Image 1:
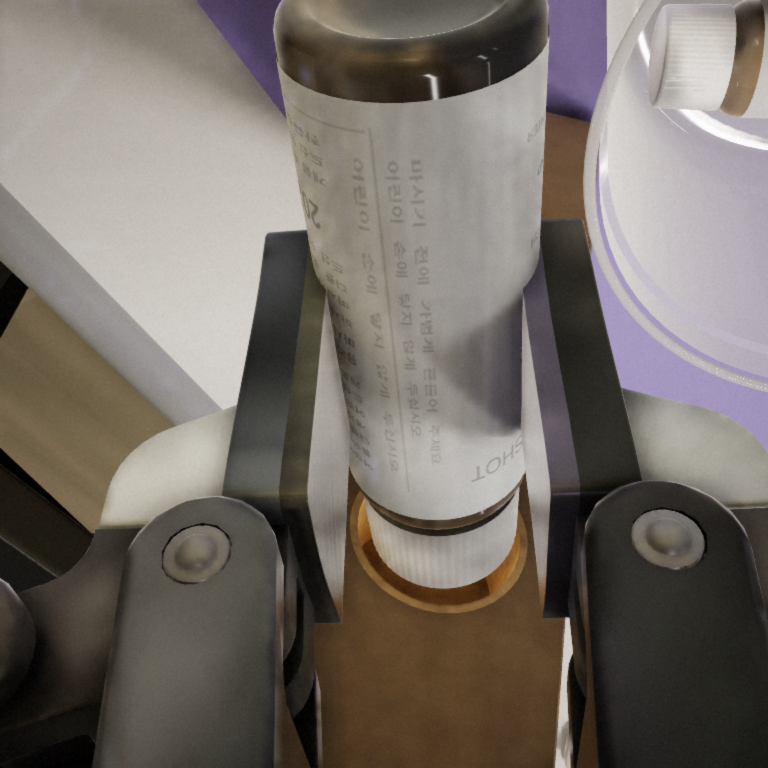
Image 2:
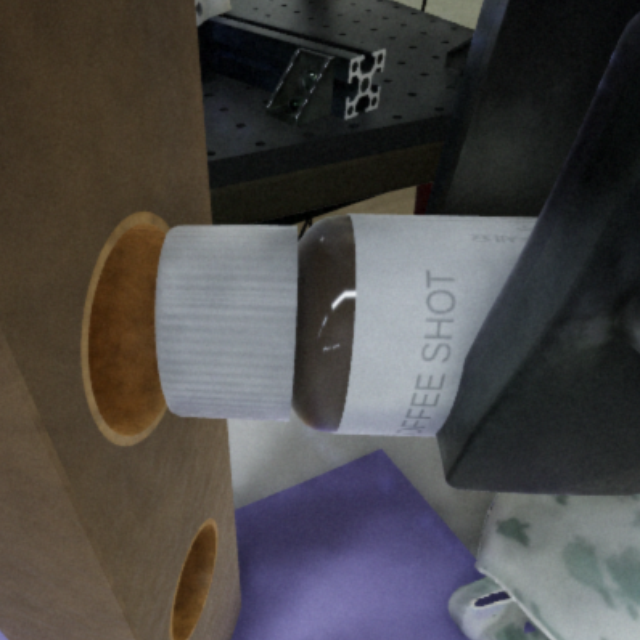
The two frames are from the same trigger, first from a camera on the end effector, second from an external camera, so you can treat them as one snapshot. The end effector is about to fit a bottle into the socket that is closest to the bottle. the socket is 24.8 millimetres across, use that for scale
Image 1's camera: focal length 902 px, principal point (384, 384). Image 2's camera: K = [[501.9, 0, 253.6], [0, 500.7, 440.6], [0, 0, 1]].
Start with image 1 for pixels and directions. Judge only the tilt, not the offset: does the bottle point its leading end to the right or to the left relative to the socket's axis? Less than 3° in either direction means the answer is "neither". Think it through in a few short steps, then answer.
Leading end at (443, 528)
50 mm back along its center line: (425, 254)
If it were straight, that would be at (534, 275)
The difference has a component of 110.6 px to the left
At about 9.5 px/mm, that's 110.6 / 9.5 = 11.6 mm
Its rear end leans asin(11.6 / 50) = 13° that way, so its leading end points to the right
Final answer: Right
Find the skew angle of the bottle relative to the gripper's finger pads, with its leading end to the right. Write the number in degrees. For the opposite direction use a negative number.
0
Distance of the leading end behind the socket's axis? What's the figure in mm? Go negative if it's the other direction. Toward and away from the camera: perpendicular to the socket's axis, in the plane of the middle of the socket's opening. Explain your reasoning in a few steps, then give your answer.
Image 1: leading end at (443, 528), socket at (439, 529)
Image 2: leading end at (173, 324), socket at (145, 335)
Let g be the gap along the axis, d the offset away from image 1's camera, and s the offset to the right in image 1
s ≈ 0.5 mm
In image 1 it looks 0.4 mm out along the axis: 0.55 g + 0.83 d = 0.4
In image 2 it looks 3.0 mm out along the axis: 0.9 g + 0.21 d - 0.37 s = 3.0
Solving: g = 4.1 mm, d = -2.2 mm
Final answer: -2.2
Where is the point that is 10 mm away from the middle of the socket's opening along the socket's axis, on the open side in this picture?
(452, 492)
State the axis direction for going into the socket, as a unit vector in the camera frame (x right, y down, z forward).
[-0.14, 0.65, 0.75]
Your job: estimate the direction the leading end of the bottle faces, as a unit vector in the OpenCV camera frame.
[0.09, 0.70, 0.71]
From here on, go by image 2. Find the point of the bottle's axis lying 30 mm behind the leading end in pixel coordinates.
(437, 331)
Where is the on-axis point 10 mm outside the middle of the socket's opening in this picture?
(224, 347)
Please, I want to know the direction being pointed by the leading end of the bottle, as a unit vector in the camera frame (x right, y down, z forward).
[-1.00, -0.03, 0.03]
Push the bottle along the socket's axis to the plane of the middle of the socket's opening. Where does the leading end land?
(141, 319)
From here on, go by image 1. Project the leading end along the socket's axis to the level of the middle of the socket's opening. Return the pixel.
(438, 542)
